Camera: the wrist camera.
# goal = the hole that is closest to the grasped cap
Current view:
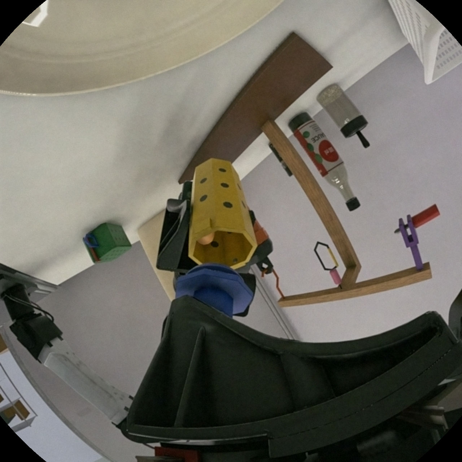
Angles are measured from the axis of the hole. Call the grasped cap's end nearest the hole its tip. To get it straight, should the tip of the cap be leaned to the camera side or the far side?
Lean it 7° to the camera side.
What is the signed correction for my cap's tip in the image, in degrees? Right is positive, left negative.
-9°
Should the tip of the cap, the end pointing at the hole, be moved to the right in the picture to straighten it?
No
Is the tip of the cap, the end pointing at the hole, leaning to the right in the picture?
Yes
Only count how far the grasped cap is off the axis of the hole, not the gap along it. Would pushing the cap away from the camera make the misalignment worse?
Yes
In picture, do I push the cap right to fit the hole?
Yes
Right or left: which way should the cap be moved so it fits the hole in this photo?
right
